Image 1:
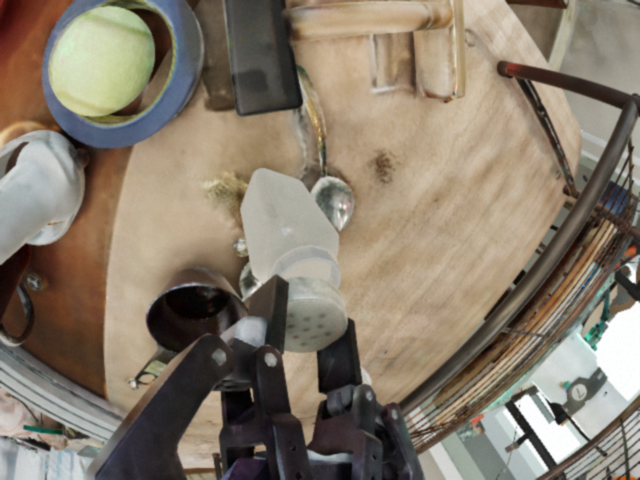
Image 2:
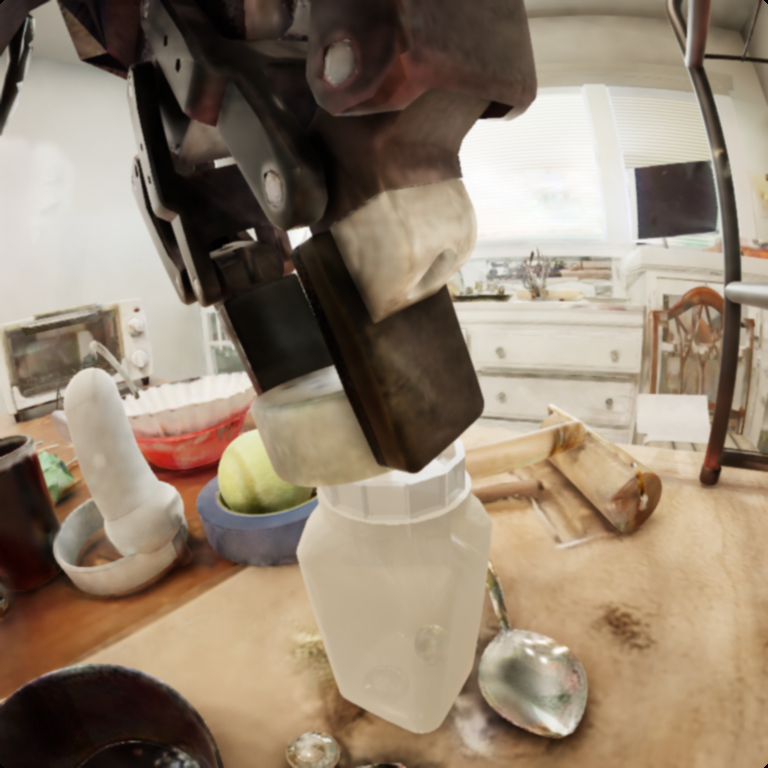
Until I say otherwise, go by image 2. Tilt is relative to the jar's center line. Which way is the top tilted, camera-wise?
Away from the camera.

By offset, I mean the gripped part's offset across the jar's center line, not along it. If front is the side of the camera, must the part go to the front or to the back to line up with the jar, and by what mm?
To the back, 6.7 mm.

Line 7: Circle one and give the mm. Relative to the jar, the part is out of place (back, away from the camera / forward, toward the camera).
Forward, toward the camera, 6.7 mm

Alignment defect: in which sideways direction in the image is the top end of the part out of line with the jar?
Left

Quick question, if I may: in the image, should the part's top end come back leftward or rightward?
It should come back 12° rightward.

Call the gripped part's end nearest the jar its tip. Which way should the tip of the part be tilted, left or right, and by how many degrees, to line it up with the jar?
Left, 12 degrees

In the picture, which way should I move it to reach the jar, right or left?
right
